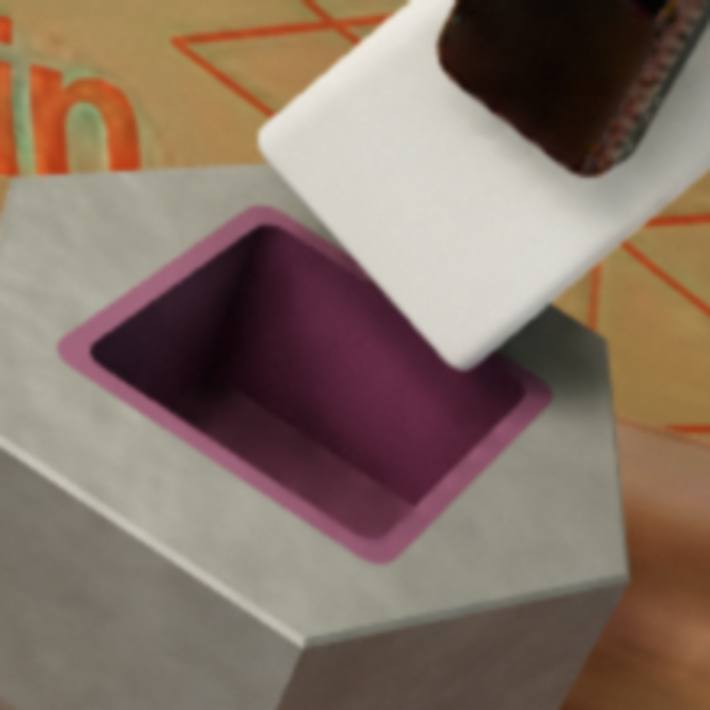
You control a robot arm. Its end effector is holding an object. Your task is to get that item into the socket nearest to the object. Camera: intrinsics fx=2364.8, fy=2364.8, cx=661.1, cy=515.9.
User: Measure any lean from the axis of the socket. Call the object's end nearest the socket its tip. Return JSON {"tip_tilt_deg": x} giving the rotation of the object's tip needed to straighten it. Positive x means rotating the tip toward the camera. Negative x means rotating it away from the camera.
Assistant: {"tip_tilt_deg": 10}

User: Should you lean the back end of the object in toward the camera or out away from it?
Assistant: away

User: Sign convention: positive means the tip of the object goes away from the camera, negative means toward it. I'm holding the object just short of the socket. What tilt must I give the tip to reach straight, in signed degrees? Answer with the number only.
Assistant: -10

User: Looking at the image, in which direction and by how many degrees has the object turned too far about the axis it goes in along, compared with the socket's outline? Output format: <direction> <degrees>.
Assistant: counterclockwise 4

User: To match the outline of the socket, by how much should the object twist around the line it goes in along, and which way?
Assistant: Clockwise, 4°.

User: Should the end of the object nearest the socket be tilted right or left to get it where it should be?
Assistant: right

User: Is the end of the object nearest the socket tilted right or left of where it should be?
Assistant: left

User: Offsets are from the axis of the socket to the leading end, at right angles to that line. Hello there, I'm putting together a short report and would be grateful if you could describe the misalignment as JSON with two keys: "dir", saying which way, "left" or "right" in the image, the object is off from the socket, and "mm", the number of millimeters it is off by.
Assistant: {"dir": "right", "mm": 3.4}

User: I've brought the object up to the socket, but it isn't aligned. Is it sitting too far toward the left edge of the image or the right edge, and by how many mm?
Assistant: The right edge, 3.4 mm

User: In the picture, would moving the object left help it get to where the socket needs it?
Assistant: Yes

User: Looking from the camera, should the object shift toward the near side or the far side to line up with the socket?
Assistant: Near side

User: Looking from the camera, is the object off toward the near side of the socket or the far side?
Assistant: Far side

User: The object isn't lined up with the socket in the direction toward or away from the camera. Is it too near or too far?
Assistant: Too far
